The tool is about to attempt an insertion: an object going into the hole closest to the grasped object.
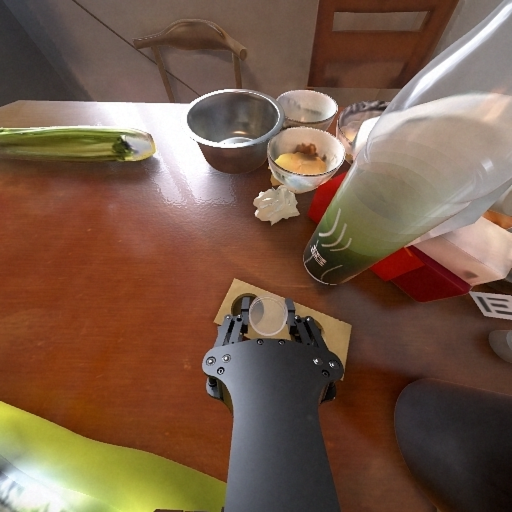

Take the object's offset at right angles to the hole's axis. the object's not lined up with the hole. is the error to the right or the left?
to the right
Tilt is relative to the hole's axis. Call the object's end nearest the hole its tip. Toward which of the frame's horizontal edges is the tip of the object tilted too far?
Toward the bottom edge
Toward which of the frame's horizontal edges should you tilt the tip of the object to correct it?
Toward the top edge
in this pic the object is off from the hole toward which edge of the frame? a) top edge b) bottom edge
b
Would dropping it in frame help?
No
